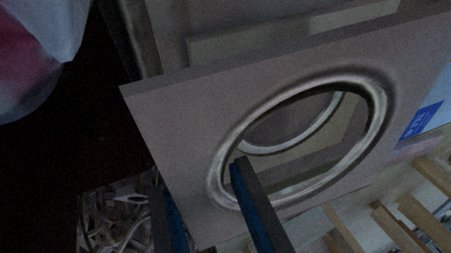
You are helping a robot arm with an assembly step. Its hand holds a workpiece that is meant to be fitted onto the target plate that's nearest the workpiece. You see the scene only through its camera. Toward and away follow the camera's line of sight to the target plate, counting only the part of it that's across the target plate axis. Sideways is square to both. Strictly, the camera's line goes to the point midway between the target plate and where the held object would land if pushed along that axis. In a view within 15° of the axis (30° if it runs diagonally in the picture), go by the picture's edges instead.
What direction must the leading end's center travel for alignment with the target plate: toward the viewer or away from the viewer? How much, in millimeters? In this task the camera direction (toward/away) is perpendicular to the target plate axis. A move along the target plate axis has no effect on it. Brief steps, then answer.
Leading end at (296, 153), target plate at (290, 109)
Gap along the axis ≈ 44.7 mm
Pushed straight on, it lands at (255, 100)
Its miss has a component of 28.5 px toward the viewer
Scale that way ≈ 0.99 px/mm
Offset = 28.5 / 0.99 = 28.8 mm
Final answer: 28.8 mm away

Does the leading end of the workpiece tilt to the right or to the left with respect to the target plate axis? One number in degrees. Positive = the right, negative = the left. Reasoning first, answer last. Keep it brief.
Leading end at (296, 153)
10 mm back along its center line: (307, 169)
If it were straight, that would be at (308, 169)
The difference has a component of 0.9 px to the left
At about 2.18 px/mm, that's 0.9 / 2.18 = 0.4 mm
Its tail end leans asin(0.4 / 10) = 2° that way, so its leading end points to the right
Final answer: 2

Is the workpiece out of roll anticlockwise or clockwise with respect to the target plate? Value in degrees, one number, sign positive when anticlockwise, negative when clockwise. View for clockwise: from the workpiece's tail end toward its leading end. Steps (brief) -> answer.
Across its leading end, its midline runs from (172, 196) to (401, 117)
Matched to the target plate, that would run from (171, 192) to (398, 121)
So it's rolled about 3° anticlockwise
Final answer: 3

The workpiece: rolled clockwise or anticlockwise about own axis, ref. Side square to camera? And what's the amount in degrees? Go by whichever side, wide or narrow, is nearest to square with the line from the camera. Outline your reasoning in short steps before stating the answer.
Across its leading end, its midline runs from (172, 196) to (401, 117)
Square to the camera, that would run from (196, 216) to (415, 78)
So it's rolled about 26° clockwise
Final answer: 26° clockwise

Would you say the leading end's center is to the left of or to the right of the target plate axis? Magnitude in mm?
13.3 mm left

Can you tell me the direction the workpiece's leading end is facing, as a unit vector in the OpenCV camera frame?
[-0.32, -0.67, 0.67]

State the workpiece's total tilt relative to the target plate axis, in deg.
3
